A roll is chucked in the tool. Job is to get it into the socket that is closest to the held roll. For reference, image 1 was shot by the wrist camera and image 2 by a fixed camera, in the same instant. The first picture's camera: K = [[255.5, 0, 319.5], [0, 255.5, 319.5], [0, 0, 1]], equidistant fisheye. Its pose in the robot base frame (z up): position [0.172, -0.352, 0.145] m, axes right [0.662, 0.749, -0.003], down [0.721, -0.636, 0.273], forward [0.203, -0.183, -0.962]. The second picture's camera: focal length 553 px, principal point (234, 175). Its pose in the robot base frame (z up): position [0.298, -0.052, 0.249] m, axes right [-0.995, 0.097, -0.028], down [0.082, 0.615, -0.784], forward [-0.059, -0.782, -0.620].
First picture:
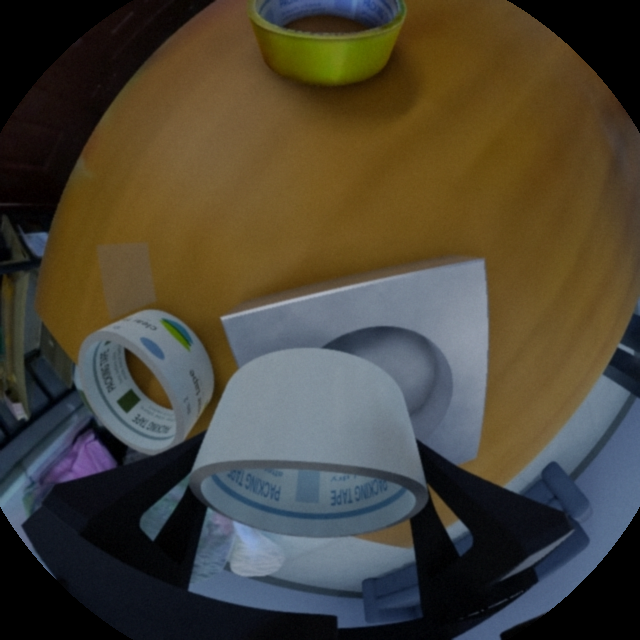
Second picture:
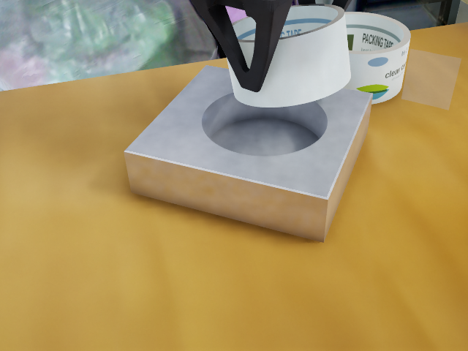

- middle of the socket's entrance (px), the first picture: (375, 407)
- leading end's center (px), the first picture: (313, 422)
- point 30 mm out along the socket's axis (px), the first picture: (388, 446)
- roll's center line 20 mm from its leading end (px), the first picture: (310, 458)
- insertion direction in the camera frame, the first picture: [0.00, -0.27, 0.96]
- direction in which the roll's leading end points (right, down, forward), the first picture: [0.03, -0.48, 0.87]
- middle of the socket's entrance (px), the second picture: (264, 119)
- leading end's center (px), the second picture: (291, 83)
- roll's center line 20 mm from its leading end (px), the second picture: (287, 56)
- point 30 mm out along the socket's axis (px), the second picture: (264, 81)
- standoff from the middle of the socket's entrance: 15 mm
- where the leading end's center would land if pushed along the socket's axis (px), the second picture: (290, 100)
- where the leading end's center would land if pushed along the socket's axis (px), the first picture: (313, 404)

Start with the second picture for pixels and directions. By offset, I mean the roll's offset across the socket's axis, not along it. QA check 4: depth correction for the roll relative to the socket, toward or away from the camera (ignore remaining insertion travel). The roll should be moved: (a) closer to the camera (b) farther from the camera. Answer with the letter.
a

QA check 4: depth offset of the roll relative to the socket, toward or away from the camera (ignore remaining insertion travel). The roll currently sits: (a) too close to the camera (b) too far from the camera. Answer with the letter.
b

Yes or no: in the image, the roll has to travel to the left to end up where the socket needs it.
Yes

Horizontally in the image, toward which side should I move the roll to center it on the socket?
The left.

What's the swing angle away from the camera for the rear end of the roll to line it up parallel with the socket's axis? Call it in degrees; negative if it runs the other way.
-8

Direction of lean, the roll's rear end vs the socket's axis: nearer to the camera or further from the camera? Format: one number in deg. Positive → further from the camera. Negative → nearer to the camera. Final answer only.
8

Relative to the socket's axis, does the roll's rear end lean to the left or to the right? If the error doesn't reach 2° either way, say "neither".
left

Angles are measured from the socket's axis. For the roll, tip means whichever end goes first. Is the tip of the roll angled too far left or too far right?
Too far right

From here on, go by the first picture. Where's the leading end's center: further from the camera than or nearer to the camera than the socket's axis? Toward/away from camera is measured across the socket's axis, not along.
nearer

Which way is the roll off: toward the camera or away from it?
Toward the camera, 8 mm.
